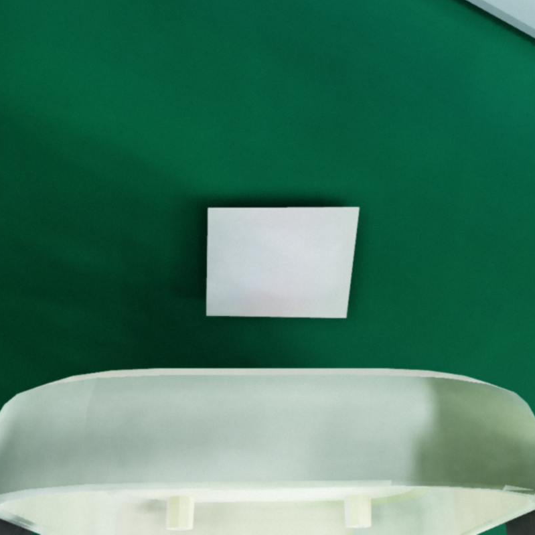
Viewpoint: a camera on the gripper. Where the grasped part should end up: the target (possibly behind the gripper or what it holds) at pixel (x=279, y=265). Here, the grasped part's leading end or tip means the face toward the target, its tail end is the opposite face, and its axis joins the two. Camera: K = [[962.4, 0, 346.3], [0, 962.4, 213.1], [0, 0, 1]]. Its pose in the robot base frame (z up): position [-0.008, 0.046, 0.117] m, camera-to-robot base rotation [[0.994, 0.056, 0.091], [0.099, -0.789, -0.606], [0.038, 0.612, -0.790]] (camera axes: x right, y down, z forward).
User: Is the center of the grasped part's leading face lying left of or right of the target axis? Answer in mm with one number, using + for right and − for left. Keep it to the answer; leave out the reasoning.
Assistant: -0.5

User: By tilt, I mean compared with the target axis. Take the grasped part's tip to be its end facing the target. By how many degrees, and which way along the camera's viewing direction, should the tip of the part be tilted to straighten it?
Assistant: 29.1° away from the camera

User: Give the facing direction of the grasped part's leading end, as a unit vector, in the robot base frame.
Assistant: [-0.03, 0.49, -0.87]

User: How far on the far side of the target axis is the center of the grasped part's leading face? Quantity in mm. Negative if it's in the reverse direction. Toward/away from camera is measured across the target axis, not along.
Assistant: 7.3

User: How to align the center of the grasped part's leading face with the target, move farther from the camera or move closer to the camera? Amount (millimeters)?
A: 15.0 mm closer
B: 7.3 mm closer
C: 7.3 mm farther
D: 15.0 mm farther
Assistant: B

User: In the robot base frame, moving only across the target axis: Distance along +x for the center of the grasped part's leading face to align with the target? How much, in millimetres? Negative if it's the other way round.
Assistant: 0.3

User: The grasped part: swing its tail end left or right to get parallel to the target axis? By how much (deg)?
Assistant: Left, 1.0 degrees

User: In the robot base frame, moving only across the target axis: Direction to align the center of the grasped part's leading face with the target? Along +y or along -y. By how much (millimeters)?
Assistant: +y, 7.3 mm

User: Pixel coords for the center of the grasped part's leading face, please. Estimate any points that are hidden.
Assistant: (270, 450)

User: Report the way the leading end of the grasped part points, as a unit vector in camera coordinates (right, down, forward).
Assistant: [-0.02, -0.92, 0.39]

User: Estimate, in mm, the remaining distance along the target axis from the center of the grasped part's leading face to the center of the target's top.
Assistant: 29.7 mm

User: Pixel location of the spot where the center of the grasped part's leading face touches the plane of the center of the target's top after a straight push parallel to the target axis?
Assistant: (275, 299)

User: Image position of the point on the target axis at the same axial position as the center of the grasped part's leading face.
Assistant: (275, 414)
